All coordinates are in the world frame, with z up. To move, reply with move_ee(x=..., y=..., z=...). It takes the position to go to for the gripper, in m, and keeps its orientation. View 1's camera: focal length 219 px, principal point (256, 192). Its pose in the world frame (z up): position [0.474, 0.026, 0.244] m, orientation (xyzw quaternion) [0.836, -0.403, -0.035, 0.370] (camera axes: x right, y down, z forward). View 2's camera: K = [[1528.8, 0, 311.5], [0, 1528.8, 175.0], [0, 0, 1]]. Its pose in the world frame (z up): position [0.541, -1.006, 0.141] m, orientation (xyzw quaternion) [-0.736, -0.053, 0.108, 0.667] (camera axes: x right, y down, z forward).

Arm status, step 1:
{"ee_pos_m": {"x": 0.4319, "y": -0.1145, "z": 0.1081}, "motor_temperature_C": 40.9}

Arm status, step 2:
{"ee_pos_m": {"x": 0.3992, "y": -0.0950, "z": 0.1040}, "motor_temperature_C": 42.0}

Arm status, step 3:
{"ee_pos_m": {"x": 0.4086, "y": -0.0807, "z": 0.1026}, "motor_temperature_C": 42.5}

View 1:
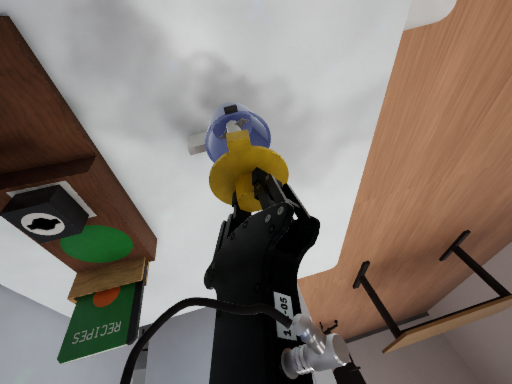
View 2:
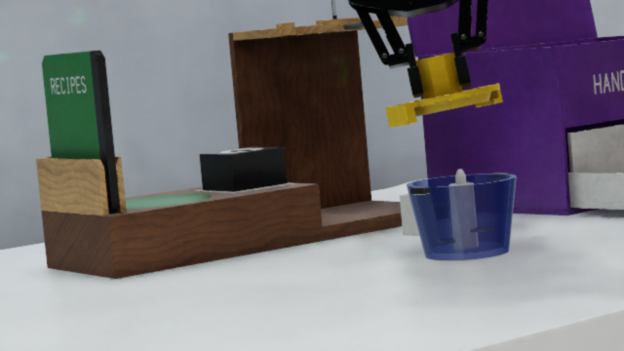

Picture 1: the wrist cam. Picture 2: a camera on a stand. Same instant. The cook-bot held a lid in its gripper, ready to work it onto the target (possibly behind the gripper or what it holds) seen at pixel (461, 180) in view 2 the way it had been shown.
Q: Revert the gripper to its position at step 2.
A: move_ee(x=0.3992, y=-0.0950, z=0.1040)

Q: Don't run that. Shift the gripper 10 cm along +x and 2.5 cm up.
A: move_ee(x=0.5086, y=-0.0807, z=0.1276)
